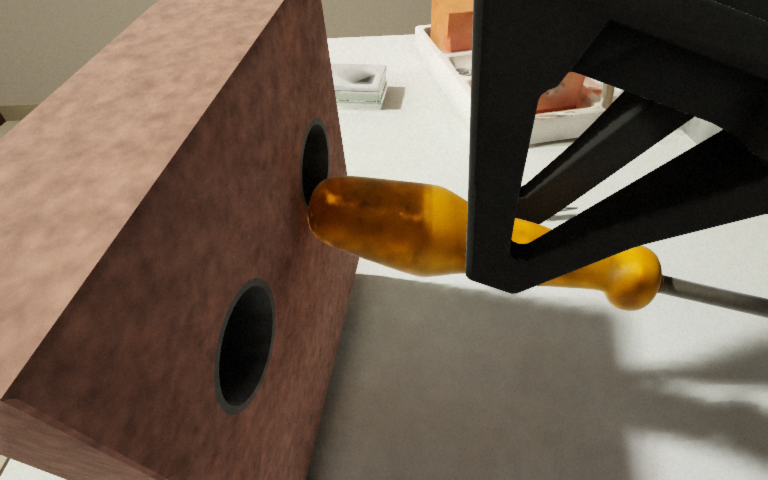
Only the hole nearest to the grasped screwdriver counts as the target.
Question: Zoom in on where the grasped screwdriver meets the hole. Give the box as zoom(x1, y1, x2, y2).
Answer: zoom(220, 30, 530, 340)
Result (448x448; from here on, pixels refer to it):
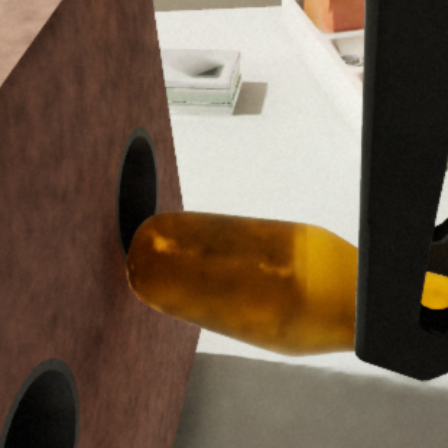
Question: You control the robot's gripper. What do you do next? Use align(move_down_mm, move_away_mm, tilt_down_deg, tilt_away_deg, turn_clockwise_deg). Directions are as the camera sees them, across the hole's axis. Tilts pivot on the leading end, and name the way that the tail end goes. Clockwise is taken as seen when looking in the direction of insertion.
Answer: align(-10.5, 8.1, -8, -3, 0)
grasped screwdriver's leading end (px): (132, 252)
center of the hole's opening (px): (139, 199)
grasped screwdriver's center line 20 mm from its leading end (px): (232, 275)
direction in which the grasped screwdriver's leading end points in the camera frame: [-0.97, -0.22, 0.06]
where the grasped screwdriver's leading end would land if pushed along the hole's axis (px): (123, 251)
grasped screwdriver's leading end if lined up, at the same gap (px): (147, 200)
